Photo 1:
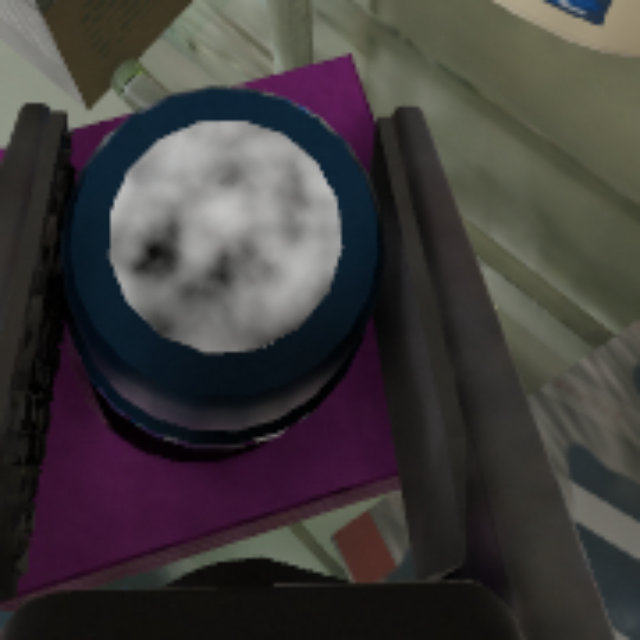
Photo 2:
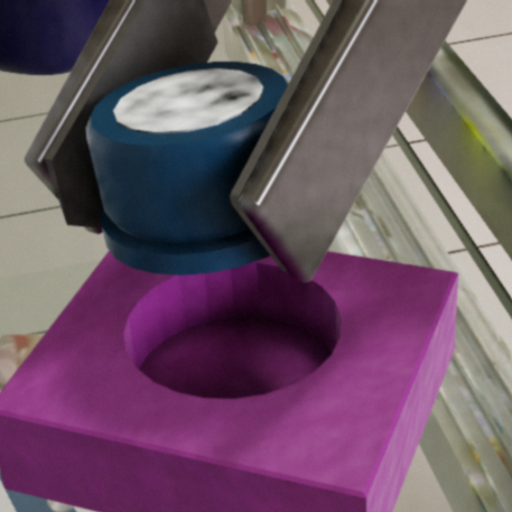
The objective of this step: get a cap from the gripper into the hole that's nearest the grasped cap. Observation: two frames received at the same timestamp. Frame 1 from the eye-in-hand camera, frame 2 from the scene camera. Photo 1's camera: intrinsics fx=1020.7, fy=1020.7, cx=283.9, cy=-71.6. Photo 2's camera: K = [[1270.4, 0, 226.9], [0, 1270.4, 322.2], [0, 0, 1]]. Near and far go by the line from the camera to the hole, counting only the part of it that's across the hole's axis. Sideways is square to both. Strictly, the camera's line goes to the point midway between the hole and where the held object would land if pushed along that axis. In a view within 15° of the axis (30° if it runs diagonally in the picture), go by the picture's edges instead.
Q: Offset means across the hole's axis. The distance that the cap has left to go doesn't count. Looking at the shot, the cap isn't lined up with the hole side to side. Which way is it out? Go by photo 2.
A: Left
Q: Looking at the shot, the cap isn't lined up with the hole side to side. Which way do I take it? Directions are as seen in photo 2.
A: Right
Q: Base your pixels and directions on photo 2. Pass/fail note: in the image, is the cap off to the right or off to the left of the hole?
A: Off to the left
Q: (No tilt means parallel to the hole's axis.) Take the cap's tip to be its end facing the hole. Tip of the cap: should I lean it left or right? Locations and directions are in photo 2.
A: Left.
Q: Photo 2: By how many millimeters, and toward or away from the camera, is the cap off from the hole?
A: 5 mm away from the camera.
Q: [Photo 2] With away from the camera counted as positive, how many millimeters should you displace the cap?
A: -5 mm
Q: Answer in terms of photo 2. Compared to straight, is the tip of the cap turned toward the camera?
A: Yes
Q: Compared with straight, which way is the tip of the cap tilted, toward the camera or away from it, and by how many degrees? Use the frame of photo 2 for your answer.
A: Toward the camera, 6°
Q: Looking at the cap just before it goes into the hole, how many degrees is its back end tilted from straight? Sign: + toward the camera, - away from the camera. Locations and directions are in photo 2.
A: -6°
